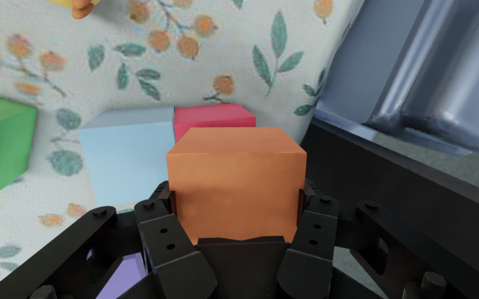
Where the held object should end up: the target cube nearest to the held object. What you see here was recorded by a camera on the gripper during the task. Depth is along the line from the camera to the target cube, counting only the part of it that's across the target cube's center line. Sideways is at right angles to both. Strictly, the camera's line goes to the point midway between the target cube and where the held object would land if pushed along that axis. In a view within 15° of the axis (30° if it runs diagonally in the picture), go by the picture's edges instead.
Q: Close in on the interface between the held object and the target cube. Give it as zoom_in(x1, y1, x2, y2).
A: zoom_in(150, 60, 330, 240)
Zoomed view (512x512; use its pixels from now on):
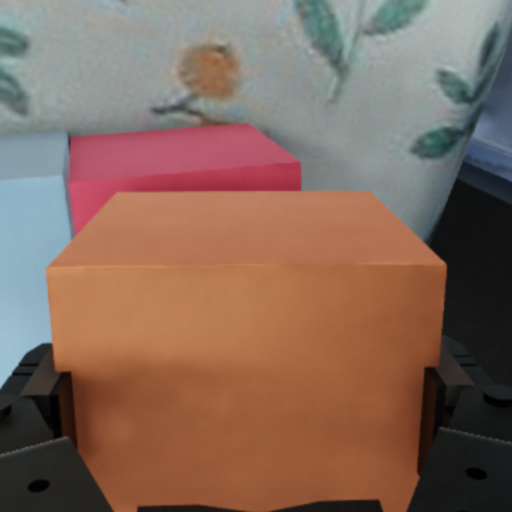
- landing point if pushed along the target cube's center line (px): (227, 277)
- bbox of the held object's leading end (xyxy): [115, 189, 370, 419]

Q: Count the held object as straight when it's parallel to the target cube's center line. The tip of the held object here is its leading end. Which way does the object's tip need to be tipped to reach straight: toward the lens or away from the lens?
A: Toward the lens, by 10°.
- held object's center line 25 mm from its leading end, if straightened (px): (266, 351)
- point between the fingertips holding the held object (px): (245, 358)
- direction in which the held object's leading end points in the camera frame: [-0.03, -0.28, 0.96]
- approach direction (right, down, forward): [-0.24, -0.35, 0.90]
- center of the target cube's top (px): (196, 278)

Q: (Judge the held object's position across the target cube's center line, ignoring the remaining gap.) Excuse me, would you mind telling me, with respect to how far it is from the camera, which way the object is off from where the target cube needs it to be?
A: Too far from the camera

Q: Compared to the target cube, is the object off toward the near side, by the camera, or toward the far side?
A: Toward the far side, 4.3 mm.

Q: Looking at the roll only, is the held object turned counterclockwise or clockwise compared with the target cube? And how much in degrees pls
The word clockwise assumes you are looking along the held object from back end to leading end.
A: 2° clockwise

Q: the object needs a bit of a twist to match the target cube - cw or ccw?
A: ccw
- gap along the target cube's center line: 24.6 mm
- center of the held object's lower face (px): (244, 309)
